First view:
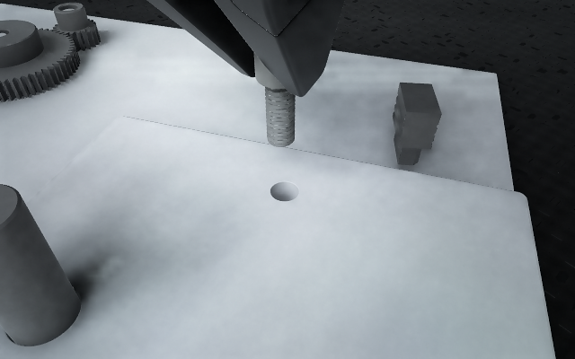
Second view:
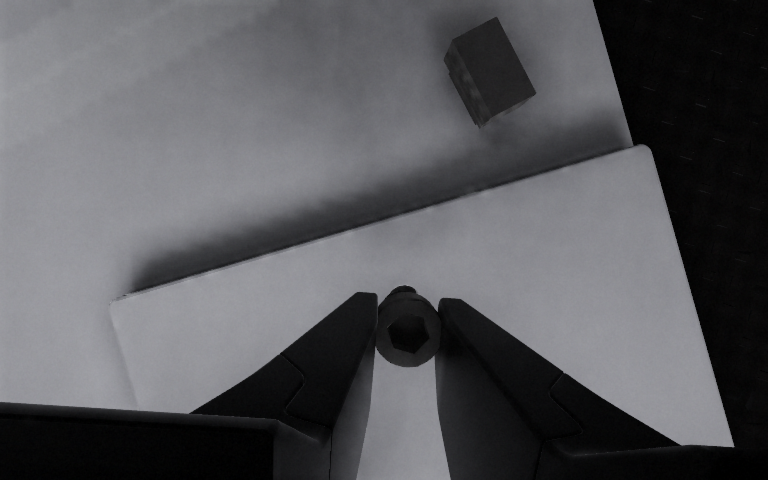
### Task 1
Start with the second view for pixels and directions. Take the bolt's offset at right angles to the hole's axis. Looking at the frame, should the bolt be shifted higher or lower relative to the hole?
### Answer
Lower
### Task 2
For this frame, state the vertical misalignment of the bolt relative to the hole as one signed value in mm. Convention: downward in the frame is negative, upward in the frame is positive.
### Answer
+1.2 mm
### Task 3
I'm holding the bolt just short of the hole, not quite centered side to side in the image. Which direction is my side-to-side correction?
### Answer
Rightward.
